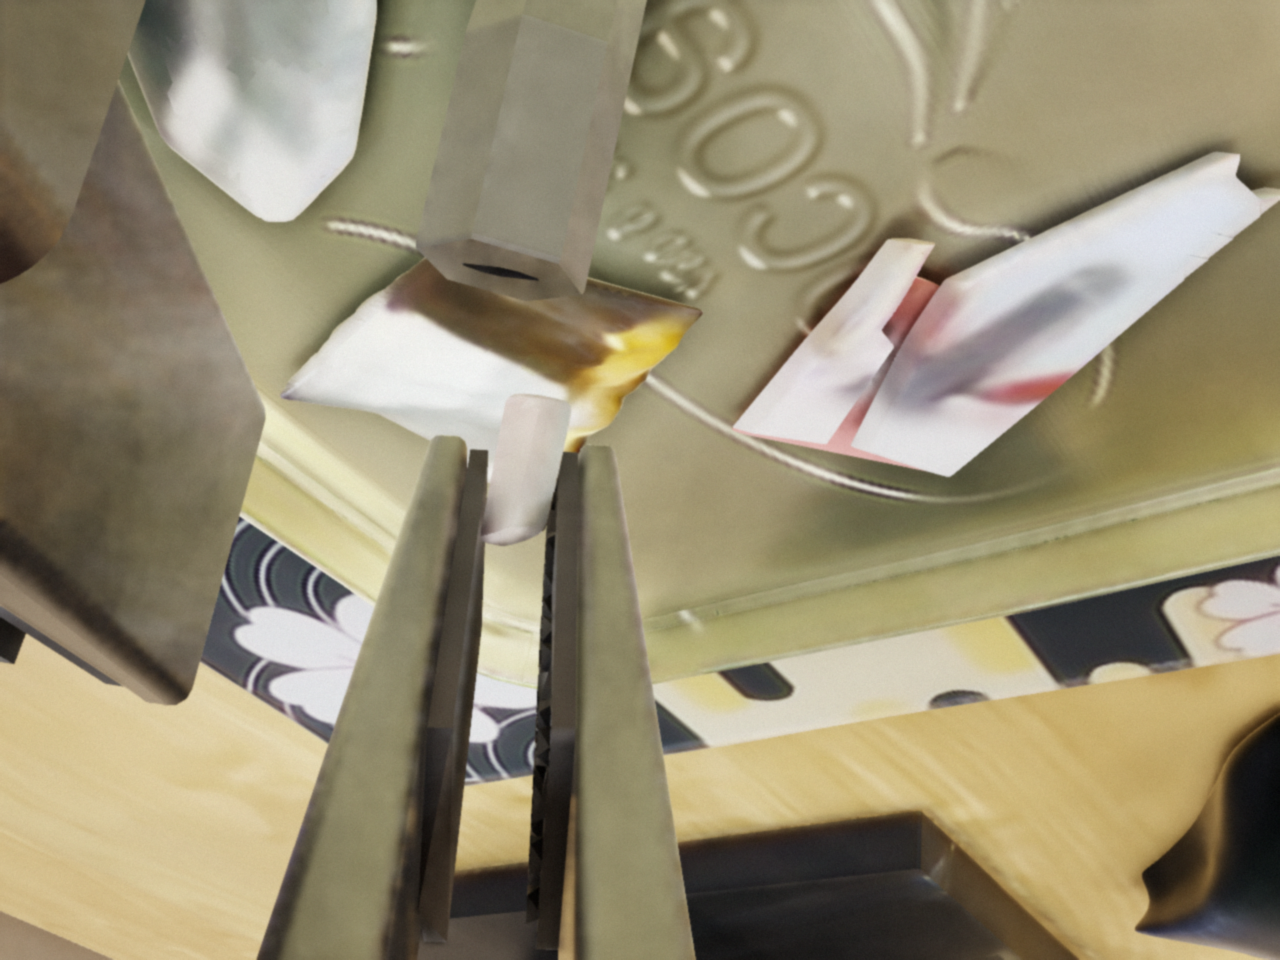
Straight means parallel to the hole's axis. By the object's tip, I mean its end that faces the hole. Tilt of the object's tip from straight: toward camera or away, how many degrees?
Away, 4°
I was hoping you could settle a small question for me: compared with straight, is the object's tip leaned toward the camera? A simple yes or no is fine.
No
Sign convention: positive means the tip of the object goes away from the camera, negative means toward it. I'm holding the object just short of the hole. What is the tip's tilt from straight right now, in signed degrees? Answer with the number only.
4
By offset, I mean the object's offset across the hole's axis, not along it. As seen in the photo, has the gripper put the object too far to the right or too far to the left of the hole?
It has put it too far to the right.
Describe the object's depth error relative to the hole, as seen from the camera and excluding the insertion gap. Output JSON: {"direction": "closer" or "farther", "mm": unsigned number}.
{"direction": "farther", "mm": 2.9}
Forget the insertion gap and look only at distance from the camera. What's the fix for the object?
Move it toward the camera.
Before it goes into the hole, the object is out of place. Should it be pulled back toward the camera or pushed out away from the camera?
Pulled back
